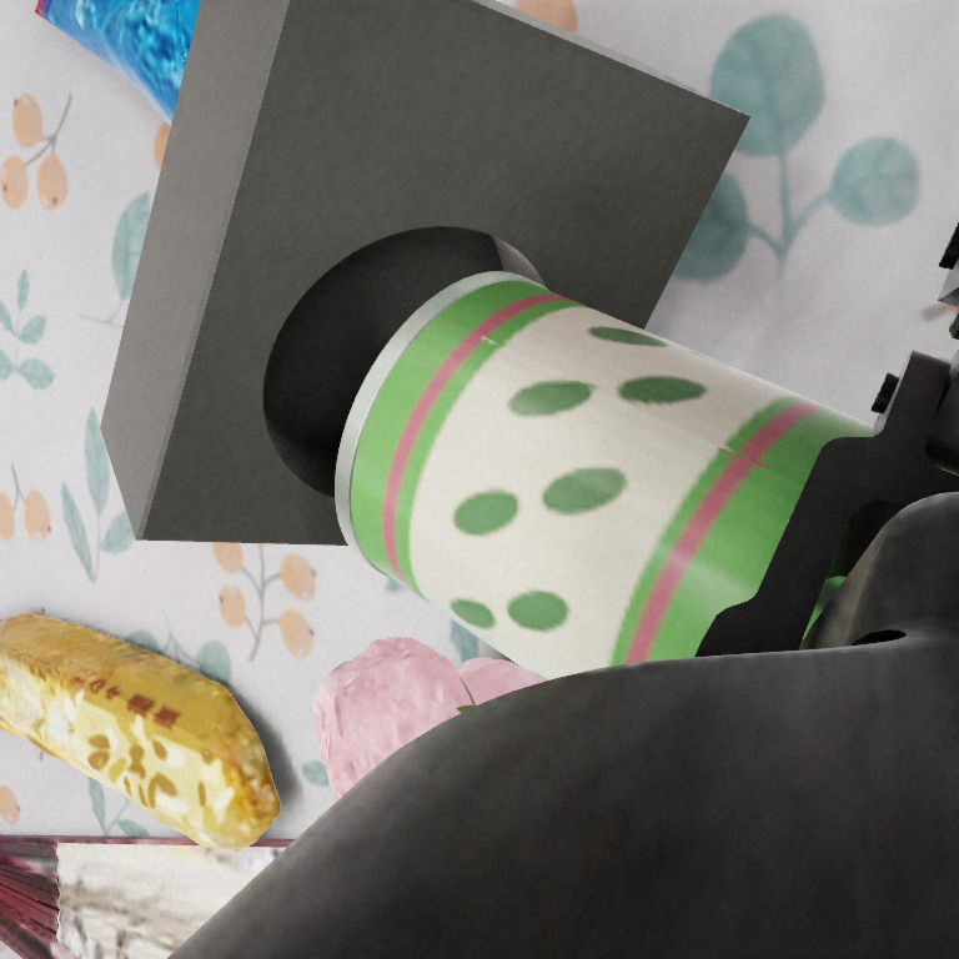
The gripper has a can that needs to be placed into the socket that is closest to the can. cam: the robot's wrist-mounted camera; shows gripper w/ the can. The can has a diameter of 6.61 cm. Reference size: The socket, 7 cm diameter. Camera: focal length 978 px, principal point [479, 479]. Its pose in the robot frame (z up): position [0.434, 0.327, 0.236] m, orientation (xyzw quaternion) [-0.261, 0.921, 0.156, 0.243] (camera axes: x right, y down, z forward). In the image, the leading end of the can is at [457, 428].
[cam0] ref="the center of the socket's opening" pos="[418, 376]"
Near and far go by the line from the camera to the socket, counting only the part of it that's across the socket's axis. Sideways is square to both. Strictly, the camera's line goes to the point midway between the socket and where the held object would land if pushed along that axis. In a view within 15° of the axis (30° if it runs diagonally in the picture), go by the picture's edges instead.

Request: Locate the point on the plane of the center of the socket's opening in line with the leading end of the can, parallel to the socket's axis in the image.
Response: [413, 372]

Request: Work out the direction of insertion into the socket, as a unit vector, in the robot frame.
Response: [0.90, 0.00, -0.44]

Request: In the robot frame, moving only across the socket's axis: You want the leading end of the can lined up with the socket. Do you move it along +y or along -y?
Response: +y

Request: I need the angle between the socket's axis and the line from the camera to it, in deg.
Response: 39.2°

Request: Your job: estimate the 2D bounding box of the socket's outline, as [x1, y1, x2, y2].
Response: [263, 227, 554, 504]

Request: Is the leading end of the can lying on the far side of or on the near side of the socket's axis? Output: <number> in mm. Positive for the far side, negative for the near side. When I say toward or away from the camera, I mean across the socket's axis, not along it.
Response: -1.8

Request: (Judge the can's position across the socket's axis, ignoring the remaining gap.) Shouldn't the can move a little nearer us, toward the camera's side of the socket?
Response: No

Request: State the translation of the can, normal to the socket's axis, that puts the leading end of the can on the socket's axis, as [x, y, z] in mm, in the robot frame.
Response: [-0.7, 0.8, -1.4]

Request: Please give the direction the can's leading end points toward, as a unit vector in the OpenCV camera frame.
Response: [-0.74, -0.42, 0.52]

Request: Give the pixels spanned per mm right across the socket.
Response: 4.5

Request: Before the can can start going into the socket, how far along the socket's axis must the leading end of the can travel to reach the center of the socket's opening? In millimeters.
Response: 23.0 mm

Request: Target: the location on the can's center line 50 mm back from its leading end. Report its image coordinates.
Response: [662, 539]

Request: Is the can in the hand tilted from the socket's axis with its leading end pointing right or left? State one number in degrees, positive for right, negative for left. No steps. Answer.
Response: -18.9

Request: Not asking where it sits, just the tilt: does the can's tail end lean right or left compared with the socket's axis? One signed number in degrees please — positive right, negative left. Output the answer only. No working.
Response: 18.9

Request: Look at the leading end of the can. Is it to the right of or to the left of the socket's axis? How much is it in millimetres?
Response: Left, 0.2 mm

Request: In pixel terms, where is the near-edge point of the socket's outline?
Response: [331, 267]

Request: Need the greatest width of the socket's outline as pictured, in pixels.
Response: 317 px

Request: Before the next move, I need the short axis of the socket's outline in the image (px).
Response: 248 px
